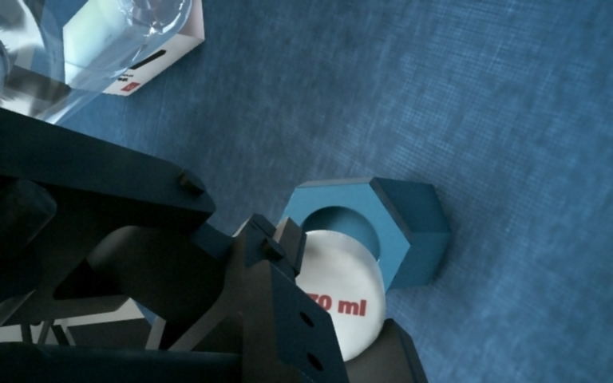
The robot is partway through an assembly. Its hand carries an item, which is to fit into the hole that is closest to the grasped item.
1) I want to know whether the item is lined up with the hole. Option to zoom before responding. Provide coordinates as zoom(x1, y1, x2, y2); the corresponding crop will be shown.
zoom(230, 113, 500, 383)
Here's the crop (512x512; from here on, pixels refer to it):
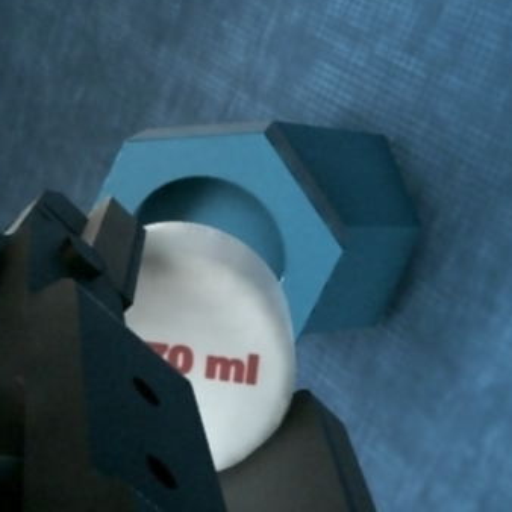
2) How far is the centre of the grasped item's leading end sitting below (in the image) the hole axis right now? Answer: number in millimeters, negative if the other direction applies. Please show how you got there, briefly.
Leading end at [182, 323], hole at [202, 256]
Gap along the axis ≈ 65.8 mm
Pushed straight in, it lands at [227, 238]
Its miss has a component of 18.7 px toward the top of the picture
Scale that way ≈ 4.64 px/mm
Offset = 18.7 / 4.64 = 4.0 mm
=> -4.0
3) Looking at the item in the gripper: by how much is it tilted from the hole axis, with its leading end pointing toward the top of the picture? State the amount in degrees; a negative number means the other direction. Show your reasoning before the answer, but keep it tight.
Leading end at [182, 323]
10 mm back along its center line: [178, 350]
If it were straight, that would be at [172, 342]
The difference has a component of 8.5 px toward the bottom of the picture
At about 6.96 px/mm, that's 8.5 / 6.96 = 1.2 mm
Its rear end leans asin(1.2 / 10) = 7° that way, so its leading end points toward the top of the picture
=> 7
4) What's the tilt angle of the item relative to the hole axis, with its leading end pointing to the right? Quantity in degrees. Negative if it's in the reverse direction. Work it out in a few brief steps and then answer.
Leading end at [182, 323]
10 mm back along its center line: [178, 350]
If it were straight, that would be at [172, 342]
The difference has a component of 6.3 px to the right
At about 7.08 px/mm, that's 6.3 / 7.08 = 0.9 mm
Its rear end leans asin(0.9 / 10) = 5° that way, so its leading end points to the left
=> -5
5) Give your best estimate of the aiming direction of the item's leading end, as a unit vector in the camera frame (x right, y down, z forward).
[0.09, -0.23, 0.97]
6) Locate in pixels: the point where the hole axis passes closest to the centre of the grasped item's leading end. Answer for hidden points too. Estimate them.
[147, 347]
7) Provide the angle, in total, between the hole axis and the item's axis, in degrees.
9°
